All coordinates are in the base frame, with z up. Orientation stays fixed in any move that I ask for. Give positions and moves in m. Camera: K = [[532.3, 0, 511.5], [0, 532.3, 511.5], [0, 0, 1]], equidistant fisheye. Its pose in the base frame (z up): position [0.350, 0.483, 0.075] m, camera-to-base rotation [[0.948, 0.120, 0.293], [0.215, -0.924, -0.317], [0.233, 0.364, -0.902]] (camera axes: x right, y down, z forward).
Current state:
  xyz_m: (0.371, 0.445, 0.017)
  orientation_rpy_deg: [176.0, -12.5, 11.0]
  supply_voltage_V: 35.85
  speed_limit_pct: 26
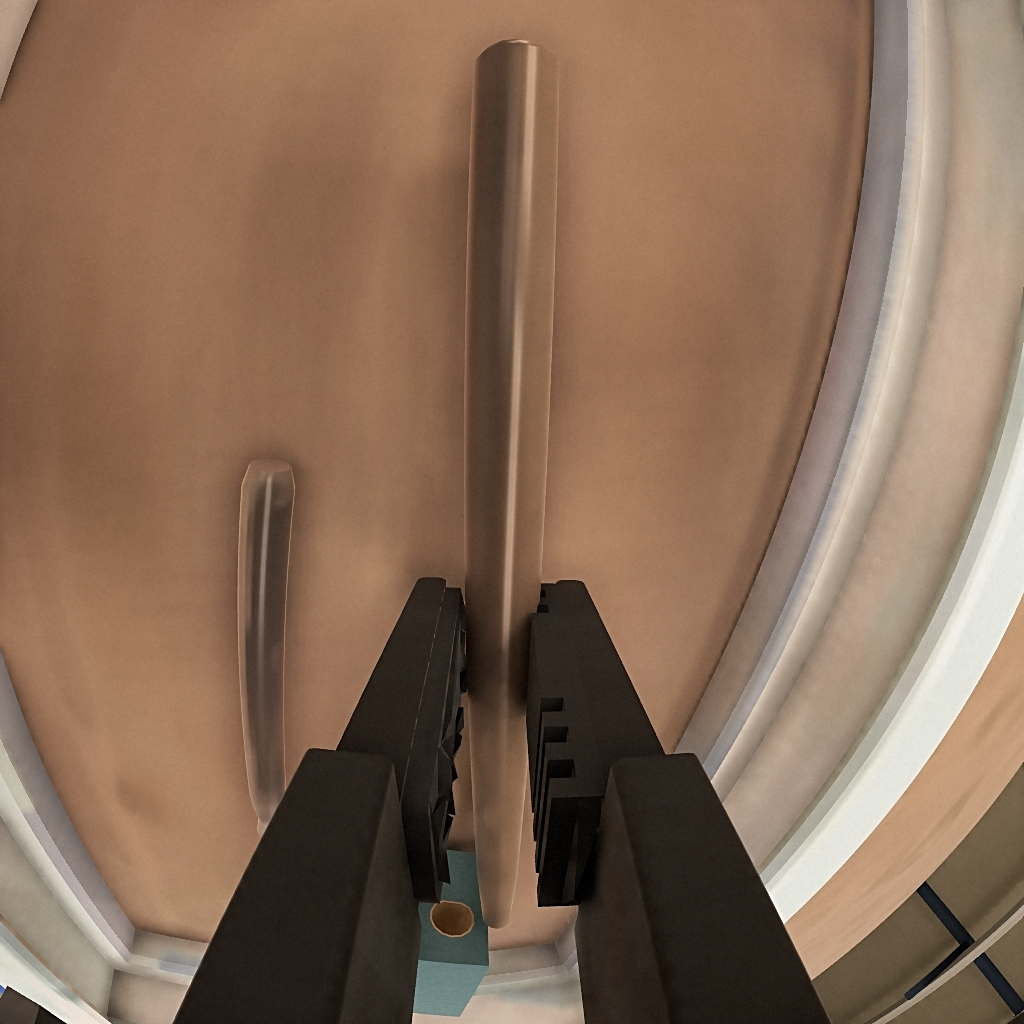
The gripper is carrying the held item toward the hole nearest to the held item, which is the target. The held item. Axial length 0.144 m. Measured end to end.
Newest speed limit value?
26%
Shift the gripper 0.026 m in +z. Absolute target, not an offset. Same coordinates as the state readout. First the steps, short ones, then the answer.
Now at (0.371, 0.445, 0.017)
Move by (0.000, 0.000, 0.026)
x: 0.371 + 0.000 = 0.371
y: 0.445 + 0.000 = 0.445
z: 0.017 + 0.026 = 0.043
Answer: (0.371, 0.445, 0.043)
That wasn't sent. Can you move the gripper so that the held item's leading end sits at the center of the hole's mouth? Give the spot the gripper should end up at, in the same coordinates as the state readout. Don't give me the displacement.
(0.362, 0.442, 0.014)
